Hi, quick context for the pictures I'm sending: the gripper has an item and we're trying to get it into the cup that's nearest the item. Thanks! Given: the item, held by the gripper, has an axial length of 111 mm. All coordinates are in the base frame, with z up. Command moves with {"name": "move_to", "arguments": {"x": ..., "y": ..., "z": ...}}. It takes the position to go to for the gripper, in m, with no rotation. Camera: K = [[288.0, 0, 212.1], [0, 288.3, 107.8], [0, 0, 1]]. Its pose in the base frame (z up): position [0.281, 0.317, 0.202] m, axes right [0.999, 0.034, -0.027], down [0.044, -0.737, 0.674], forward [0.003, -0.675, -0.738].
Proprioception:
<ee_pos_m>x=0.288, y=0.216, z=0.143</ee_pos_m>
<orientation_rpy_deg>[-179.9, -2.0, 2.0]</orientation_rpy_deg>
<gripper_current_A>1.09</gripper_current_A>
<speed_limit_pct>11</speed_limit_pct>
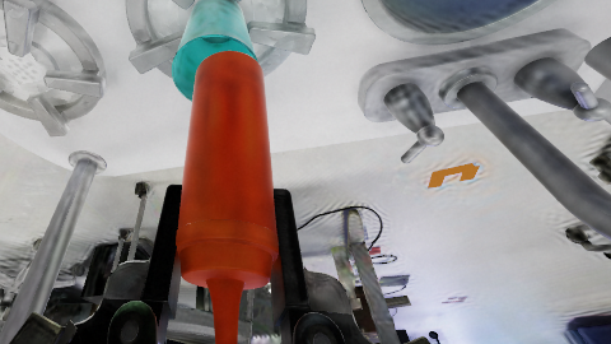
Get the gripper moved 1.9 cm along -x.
{"name": "move_to", "arguments": {"x": 0.269, "y": 0.216, "z": 0.143}}

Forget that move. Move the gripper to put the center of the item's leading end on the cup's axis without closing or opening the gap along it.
{"name": "move_to", "arguments": {"x": 0.281, "y": 0.213, "z": 0.143}}
